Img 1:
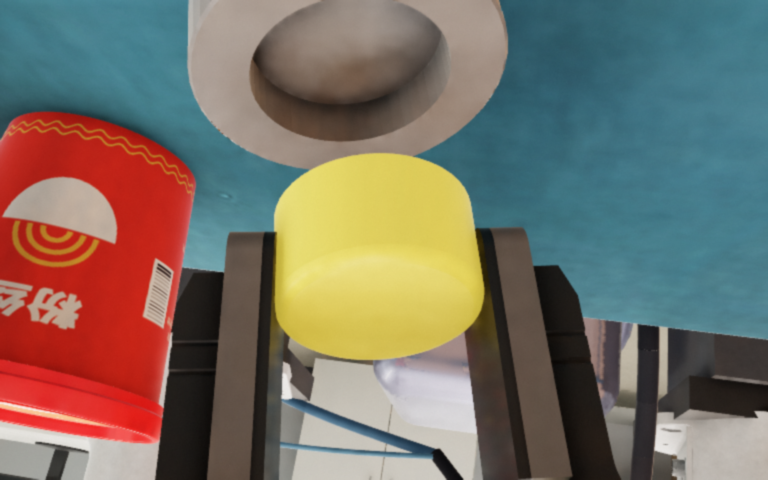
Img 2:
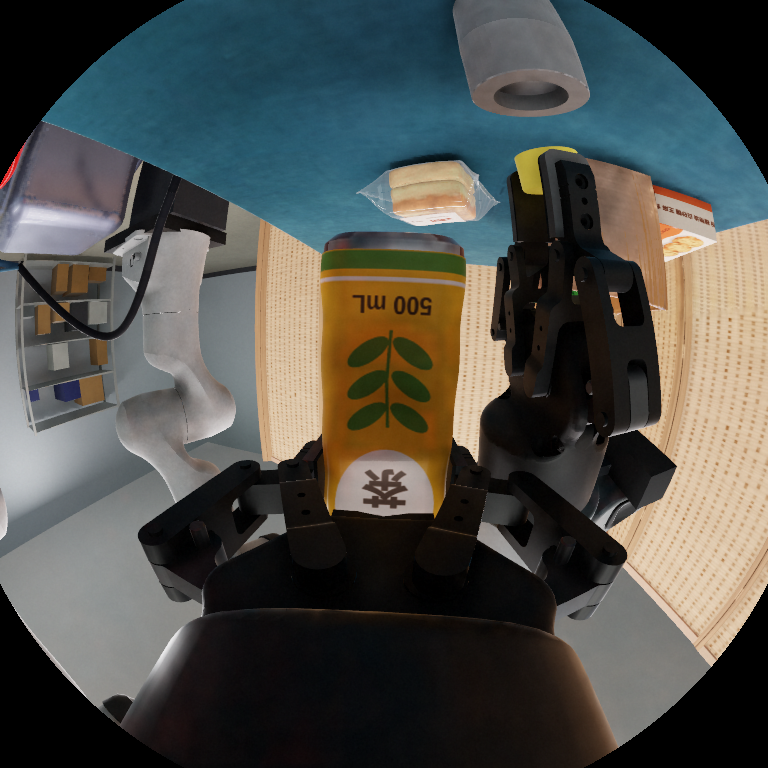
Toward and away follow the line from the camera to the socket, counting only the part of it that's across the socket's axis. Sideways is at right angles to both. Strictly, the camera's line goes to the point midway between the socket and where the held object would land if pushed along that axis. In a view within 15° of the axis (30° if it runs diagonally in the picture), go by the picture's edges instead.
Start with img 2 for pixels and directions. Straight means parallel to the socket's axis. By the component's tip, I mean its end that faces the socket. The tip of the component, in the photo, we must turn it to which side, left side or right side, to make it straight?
right
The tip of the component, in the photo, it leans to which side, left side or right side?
left
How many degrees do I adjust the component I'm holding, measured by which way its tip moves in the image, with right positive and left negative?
6°
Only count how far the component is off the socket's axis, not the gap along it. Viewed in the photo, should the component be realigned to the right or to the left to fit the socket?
Left
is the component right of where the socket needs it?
yes
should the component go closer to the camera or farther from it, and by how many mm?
closer to the camera, 0.9 mm
